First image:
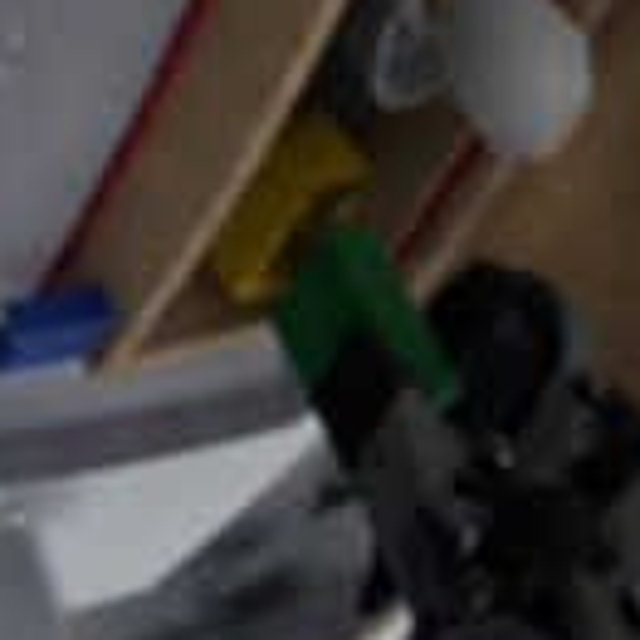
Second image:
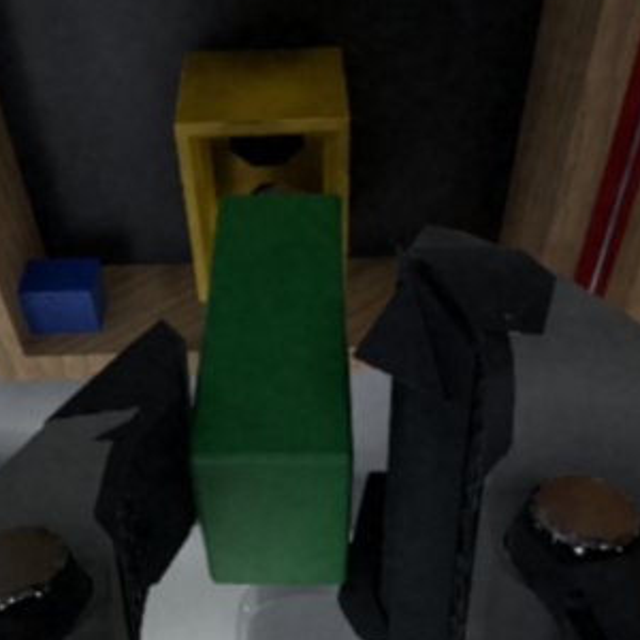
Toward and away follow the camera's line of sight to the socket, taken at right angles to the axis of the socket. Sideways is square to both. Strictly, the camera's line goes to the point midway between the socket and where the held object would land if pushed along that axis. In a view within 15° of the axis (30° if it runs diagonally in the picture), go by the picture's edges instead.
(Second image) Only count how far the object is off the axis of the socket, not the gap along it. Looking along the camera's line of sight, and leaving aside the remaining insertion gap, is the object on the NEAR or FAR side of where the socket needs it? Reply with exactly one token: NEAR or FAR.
FAR

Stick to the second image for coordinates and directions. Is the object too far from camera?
Yes

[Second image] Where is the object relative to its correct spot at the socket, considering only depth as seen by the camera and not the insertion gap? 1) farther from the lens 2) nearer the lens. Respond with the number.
1

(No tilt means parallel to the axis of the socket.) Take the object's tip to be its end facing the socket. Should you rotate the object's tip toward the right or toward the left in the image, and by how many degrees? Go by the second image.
Toward the left, 2°

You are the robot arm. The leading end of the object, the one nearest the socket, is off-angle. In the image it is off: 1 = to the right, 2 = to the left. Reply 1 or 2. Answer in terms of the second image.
1

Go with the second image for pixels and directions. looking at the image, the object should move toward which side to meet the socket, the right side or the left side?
the left side
